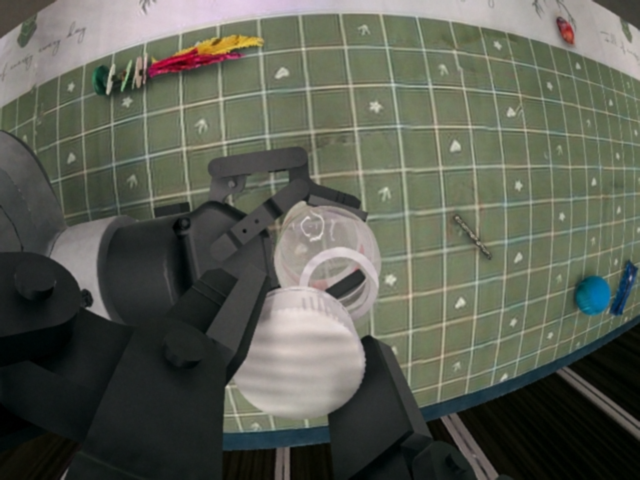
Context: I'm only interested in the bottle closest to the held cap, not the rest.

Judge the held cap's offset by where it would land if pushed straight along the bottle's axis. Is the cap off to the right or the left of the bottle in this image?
The left

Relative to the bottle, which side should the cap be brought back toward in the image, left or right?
Right
